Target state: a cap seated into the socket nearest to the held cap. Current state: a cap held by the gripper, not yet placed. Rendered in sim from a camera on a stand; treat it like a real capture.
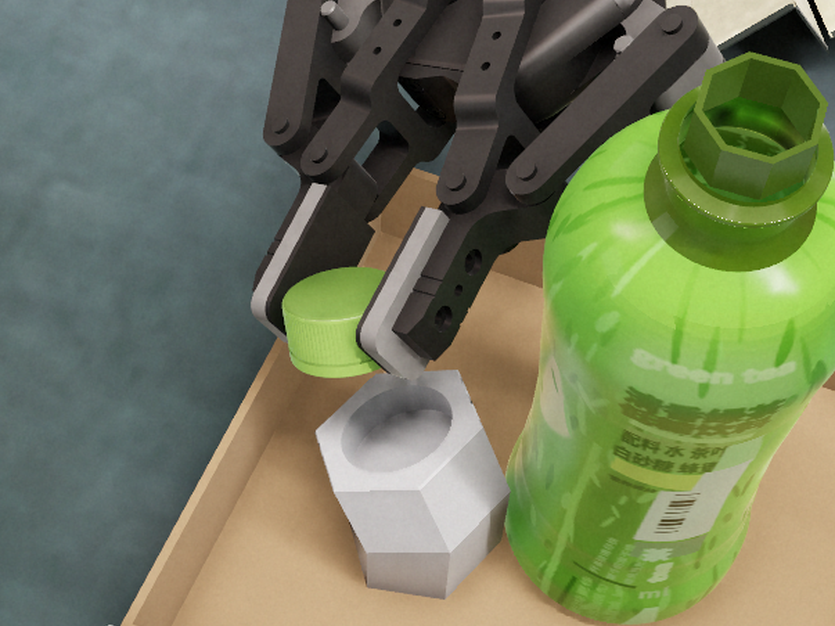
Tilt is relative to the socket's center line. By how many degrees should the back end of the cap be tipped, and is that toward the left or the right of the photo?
13.8°, toward the left.
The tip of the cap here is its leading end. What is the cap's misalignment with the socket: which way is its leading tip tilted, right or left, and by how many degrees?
Left, 13.8 degrees
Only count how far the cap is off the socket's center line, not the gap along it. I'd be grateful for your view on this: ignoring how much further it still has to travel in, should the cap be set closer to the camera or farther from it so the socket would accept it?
farther
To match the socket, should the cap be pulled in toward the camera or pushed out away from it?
Pushed out
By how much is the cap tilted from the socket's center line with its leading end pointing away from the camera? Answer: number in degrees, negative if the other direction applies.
-10.3
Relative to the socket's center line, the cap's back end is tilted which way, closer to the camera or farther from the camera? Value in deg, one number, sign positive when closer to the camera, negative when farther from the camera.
-10.3
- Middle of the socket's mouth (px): (396, 428)
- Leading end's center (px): (350, 347)
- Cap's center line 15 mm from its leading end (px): (340, 294)
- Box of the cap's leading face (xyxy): [290, 319, 409, 378]
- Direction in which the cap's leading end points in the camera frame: [0.14, 0.86, 0.49]
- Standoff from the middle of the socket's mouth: 32.0 mm
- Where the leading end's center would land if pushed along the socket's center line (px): (391, 433)
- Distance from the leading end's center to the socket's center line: 1.9 mm
